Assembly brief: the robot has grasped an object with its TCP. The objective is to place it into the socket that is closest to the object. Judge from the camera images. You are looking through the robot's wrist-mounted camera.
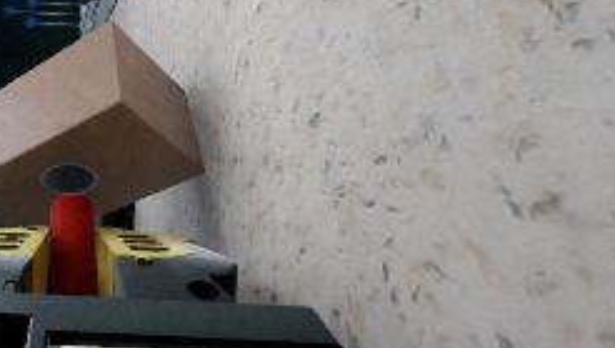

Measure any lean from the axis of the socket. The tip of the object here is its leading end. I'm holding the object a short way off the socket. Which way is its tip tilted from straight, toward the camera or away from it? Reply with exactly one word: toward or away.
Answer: away
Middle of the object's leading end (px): [73, 207]
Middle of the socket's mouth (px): [69, 179]
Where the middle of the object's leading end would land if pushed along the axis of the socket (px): [73, 182]
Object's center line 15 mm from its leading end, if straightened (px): [74, 251]
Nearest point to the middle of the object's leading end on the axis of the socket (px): [69, 205]
